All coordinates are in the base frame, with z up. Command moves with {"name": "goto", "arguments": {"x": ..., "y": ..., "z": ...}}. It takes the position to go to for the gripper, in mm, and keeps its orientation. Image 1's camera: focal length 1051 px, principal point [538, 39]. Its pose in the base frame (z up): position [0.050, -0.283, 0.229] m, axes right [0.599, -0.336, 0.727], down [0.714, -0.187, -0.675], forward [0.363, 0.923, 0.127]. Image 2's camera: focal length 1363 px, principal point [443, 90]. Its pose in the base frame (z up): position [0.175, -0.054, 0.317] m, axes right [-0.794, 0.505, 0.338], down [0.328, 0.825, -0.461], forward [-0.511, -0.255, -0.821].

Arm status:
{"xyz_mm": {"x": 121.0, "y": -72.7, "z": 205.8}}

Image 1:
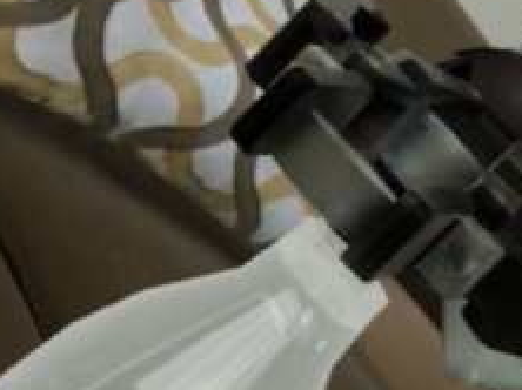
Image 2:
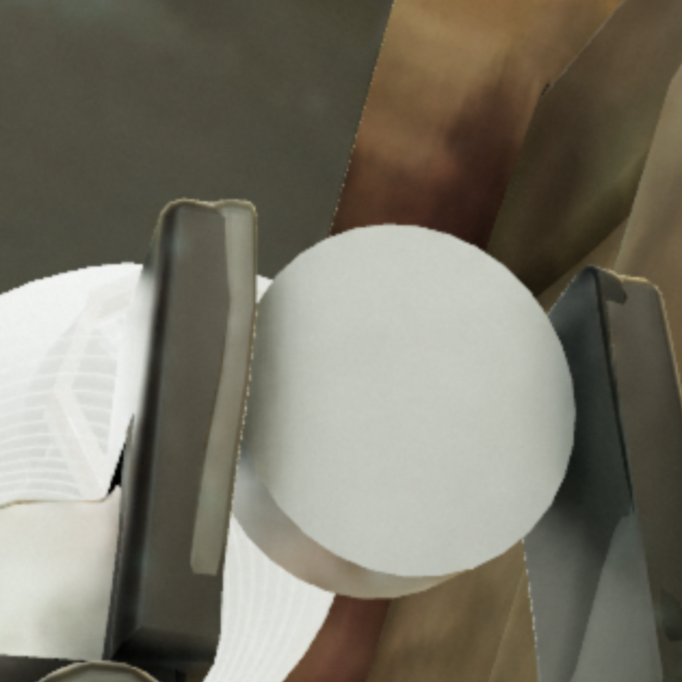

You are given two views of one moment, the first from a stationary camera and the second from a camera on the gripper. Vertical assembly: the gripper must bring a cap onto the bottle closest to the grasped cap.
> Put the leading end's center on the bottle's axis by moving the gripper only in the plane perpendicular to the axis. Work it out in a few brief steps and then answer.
Now at {"x": 121.0, "y": -72.7, "z": 205.8}
Move by {"x": 11.4, "y": -11.4, "z": 0.0}
x: 121.0 + 11.4 = 132.4
y: -72.7 - 11.4 = -84.1
z: 205.8 + 0.0 = 205.8
=> {"name": "goto", "arguments": {"x": 132.4, "y": -84.1, "z": 205.8}}
